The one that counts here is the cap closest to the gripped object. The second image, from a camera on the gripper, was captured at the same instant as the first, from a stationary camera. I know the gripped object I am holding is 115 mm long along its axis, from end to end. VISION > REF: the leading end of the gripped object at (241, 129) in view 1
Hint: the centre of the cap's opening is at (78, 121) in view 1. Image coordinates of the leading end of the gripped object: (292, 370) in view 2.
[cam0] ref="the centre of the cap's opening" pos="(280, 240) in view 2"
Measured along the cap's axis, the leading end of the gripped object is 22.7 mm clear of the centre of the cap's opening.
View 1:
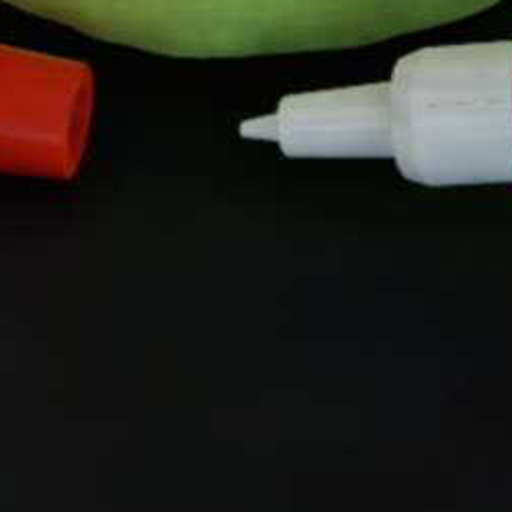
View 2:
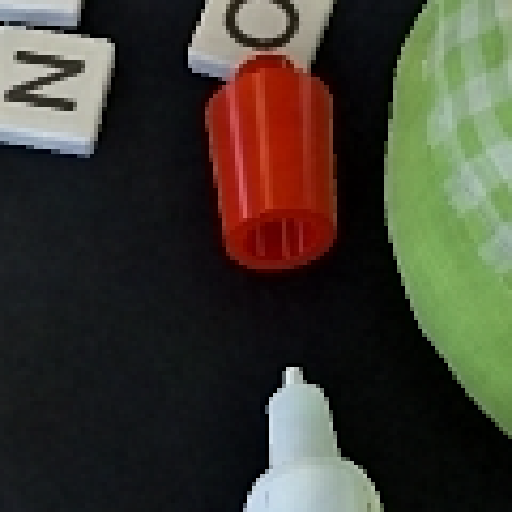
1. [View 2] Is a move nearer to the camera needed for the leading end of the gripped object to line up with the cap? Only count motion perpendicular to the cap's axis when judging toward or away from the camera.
No
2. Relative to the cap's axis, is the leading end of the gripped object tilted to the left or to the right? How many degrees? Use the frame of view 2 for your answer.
2 degrees left
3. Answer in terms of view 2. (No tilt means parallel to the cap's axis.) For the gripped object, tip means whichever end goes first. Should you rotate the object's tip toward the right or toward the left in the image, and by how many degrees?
Toward the right, 2°
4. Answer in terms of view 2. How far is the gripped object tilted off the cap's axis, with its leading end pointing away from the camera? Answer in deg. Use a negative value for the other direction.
16
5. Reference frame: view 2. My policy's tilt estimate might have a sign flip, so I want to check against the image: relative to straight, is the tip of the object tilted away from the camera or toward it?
The tip is tilted away from the camera.
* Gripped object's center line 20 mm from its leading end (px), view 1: (388, 119)
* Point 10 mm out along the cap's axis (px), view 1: (149, 133)
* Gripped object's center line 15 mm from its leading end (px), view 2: (303, 452)
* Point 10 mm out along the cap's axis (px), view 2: (286, 302)
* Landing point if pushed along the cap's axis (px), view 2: (279, 226)
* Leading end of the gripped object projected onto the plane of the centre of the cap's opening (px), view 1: (77, 103)
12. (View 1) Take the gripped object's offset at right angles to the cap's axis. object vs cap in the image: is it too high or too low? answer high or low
high
